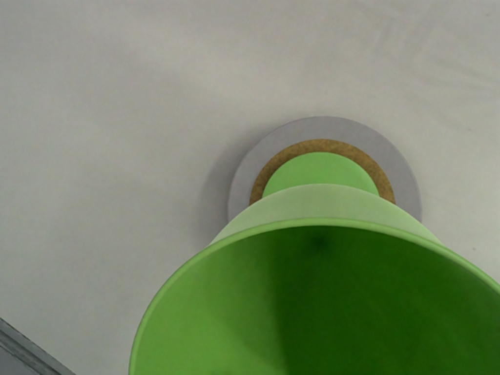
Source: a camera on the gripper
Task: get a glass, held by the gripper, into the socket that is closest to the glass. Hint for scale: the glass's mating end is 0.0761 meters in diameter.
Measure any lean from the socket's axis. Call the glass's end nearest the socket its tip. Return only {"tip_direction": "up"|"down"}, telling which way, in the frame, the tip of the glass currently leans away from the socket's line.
{"tip_direction": "up"}
